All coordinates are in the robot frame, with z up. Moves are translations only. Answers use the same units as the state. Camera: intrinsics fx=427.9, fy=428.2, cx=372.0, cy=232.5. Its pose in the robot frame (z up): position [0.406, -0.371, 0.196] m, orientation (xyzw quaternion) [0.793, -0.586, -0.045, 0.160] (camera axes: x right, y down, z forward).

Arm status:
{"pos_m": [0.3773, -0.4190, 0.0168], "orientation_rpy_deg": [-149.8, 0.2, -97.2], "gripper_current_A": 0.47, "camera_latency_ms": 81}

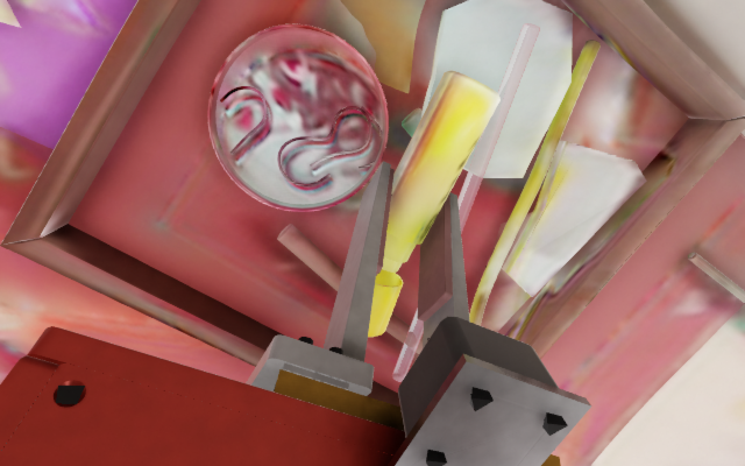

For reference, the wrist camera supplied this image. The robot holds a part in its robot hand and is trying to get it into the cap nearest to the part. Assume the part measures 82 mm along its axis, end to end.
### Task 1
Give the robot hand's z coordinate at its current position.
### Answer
0.0168
